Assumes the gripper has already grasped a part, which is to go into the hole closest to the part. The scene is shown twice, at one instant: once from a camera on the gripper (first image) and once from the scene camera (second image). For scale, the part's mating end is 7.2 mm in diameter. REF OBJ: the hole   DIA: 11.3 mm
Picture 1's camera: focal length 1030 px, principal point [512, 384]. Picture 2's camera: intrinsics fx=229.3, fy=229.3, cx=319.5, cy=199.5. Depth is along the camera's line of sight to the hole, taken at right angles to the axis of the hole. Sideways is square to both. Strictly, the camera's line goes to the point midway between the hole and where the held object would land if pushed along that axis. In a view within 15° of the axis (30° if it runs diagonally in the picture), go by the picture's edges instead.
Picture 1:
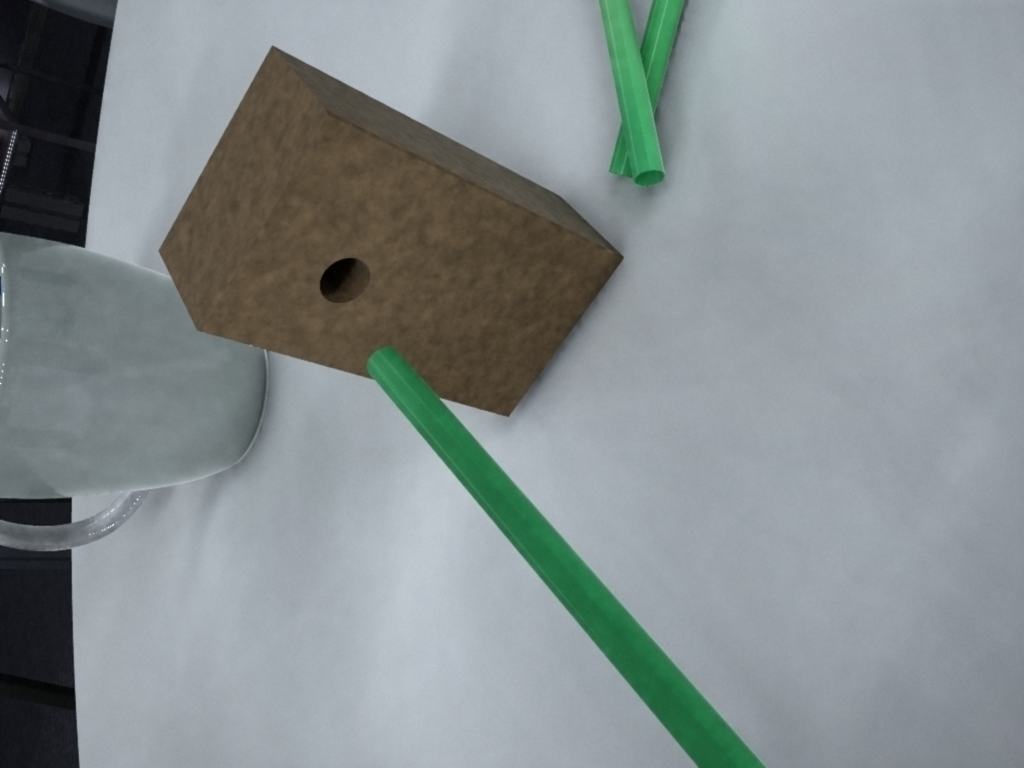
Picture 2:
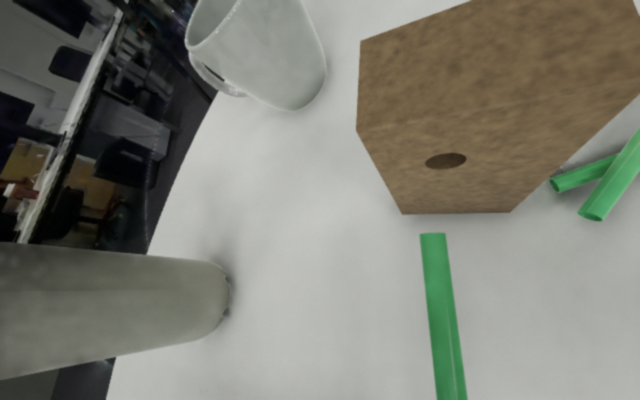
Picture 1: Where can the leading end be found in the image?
[383, 361]
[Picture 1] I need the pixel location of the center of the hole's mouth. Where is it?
[345, 280]
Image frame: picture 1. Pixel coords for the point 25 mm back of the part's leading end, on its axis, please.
[446, 435]
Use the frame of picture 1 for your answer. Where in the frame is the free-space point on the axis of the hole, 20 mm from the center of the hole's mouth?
[382, 334]
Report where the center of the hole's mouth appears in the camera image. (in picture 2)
[445, 161]
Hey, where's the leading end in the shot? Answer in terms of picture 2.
[432, 233]
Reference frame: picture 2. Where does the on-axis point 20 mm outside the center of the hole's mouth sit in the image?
[449, 225]
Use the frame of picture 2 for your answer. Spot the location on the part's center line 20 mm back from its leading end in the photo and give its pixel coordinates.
[440, 306]
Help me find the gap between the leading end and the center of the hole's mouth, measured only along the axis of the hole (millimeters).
22.1
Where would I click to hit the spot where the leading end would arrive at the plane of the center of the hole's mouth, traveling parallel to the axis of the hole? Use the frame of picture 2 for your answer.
[428, 166]
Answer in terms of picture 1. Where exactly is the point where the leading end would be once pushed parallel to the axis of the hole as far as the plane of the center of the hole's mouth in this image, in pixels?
[342, 301]
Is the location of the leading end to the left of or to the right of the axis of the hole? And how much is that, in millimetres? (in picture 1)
2.9 mm left
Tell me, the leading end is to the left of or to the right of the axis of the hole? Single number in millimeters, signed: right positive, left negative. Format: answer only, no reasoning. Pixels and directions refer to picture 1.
-2.9
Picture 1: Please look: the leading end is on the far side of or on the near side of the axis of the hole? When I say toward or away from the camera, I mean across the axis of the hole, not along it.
far side
